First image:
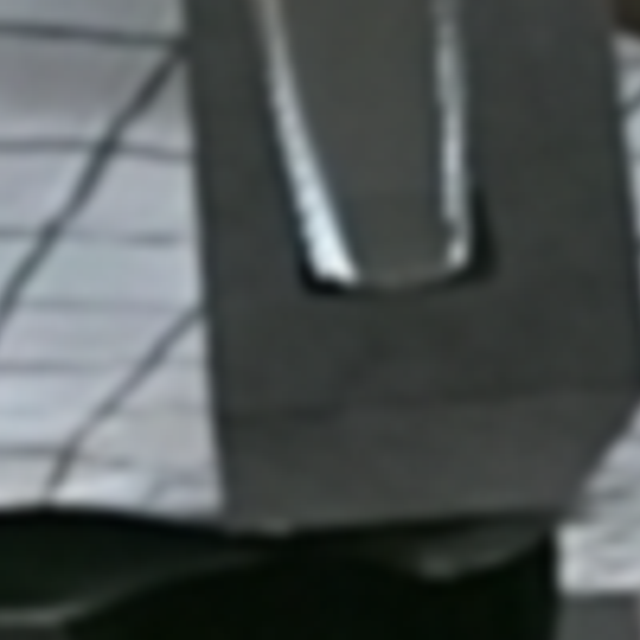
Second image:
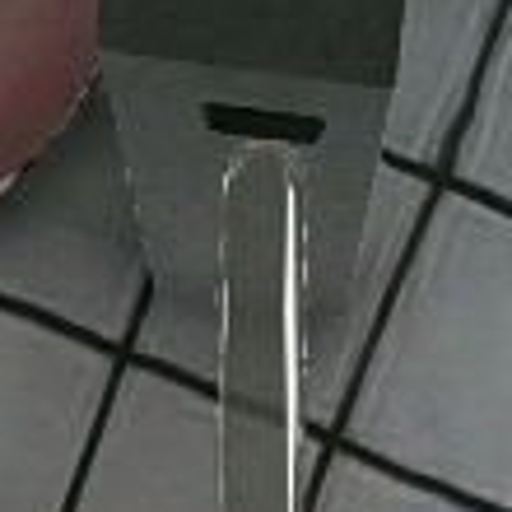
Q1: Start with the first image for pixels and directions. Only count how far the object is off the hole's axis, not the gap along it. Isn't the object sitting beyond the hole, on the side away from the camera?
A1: No
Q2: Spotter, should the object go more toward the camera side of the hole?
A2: No
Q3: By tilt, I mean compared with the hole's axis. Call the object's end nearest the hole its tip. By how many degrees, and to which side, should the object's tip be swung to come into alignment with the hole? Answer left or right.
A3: 5 degrees, left
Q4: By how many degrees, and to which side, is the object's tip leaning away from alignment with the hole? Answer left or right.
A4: 5 degrees, right
